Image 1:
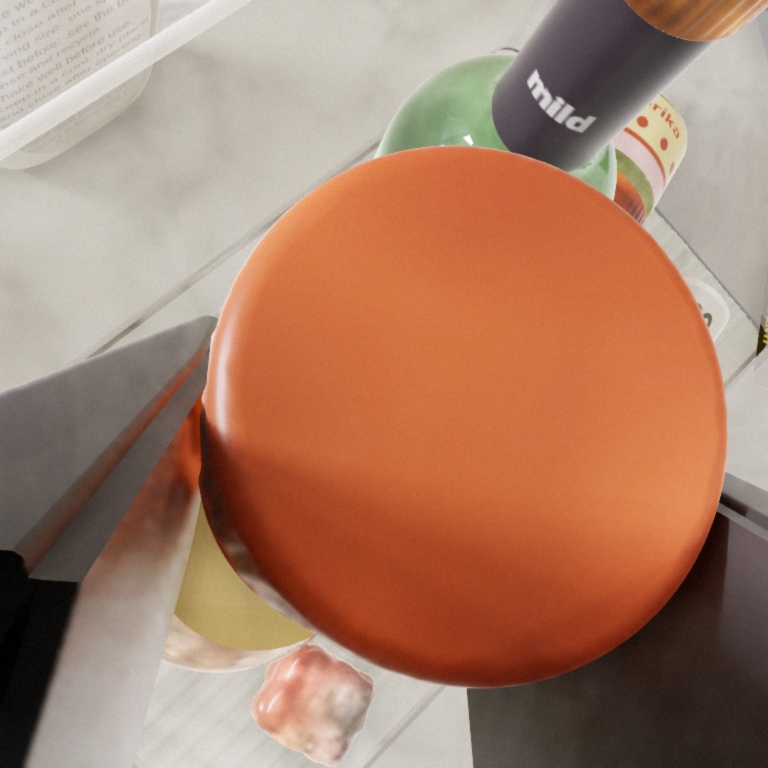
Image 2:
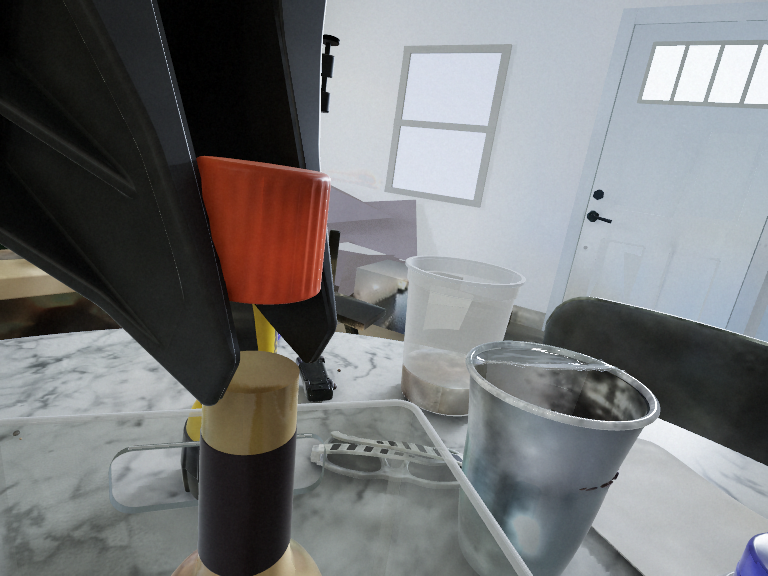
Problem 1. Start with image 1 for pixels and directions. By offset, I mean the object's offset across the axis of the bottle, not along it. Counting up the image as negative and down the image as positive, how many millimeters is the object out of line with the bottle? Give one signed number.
-5.1 mm
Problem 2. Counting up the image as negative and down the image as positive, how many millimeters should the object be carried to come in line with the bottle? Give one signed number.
+5.1 mm
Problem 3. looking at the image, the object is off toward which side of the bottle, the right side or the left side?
the right side
